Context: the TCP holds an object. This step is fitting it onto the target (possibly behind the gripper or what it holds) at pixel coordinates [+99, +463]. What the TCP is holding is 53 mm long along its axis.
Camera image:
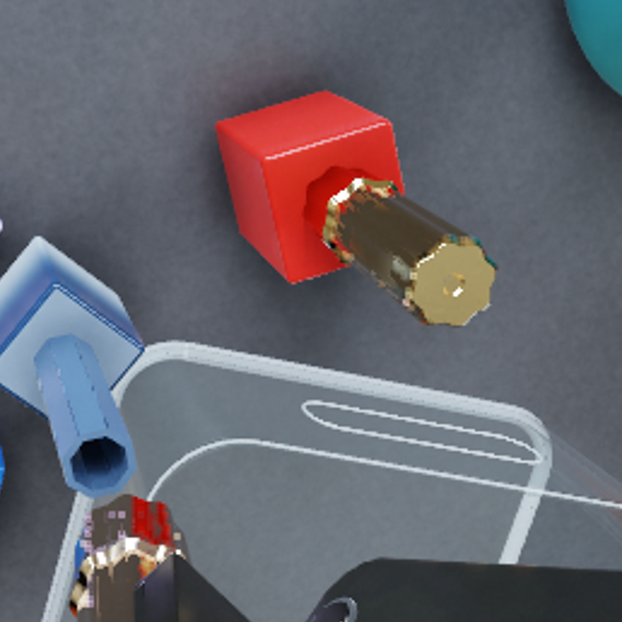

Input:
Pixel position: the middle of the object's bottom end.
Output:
[130, 544]
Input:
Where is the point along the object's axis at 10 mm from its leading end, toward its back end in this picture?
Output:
[133, 577]
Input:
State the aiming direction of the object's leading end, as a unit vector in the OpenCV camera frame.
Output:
[-0.06, -0.27, 0.96]
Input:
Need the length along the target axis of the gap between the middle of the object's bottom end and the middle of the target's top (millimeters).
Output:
29.2
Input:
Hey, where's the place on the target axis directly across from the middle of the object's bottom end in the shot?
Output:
[128, 546]
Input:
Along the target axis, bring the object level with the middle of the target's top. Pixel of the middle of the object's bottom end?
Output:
[101, 462]
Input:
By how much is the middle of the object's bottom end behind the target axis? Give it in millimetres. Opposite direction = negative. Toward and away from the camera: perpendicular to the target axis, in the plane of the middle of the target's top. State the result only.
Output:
-0.1
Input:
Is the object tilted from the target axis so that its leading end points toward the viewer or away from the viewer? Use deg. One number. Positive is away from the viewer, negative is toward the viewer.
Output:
+4
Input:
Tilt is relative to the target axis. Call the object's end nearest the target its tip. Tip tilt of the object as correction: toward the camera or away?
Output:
As correction, the tip should be tilted 4° toward the camera.
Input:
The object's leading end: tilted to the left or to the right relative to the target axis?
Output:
right
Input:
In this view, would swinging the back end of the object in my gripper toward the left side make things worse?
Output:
Yes
